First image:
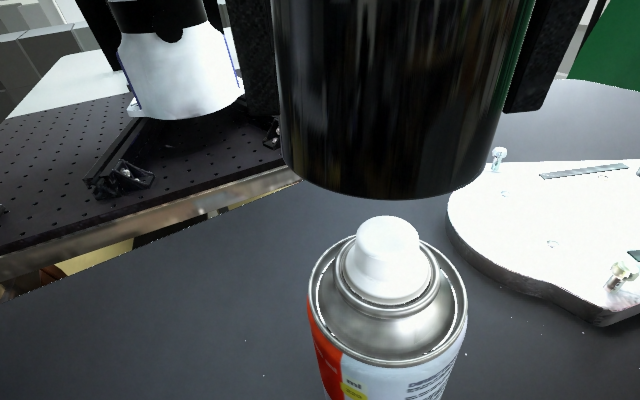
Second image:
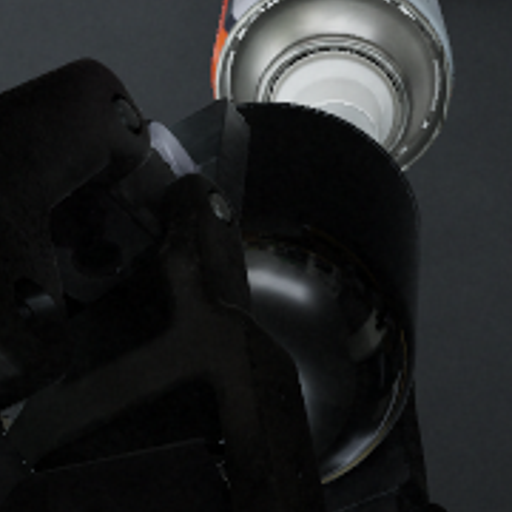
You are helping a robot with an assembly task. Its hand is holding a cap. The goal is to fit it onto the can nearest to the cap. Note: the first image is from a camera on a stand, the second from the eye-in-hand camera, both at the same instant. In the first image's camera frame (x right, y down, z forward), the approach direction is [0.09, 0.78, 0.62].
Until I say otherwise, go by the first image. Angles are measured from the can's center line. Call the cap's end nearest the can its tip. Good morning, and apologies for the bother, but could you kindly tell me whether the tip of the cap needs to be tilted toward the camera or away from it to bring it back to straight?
Away
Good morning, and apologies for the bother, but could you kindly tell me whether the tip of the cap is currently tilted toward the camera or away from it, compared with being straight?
Toward
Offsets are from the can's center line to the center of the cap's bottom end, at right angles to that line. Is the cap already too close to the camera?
No
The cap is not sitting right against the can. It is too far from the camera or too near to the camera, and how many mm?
Too far from the camera, by 13.1 mm.
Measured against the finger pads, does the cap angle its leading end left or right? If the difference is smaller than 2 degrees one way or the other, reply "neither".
neither
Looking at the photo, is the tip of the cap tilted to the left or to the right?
To the left.
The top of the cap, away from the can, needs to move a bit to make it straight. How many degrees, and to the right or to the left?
4° to the left
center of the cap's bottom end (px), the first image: (379, 143)
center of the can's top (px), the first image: (387, 234)
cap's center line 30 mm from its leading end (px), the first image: (391, 16)
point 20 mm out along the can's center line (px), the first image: (390, 175)
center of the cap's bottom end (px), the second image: (275, 235)
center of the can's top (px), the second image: (334, 142)
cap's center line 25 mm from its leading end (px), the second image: (257, 312)
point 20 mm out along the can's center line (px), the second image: (336, 194)
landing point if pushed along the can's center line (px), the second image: (278, 177)
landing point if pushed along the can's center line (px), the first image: (377, 204)
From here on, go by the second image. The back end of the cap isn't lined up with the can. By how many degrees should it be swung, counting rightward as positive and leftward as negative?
+5°
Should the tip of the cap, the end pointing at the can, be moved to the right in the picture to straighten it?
No
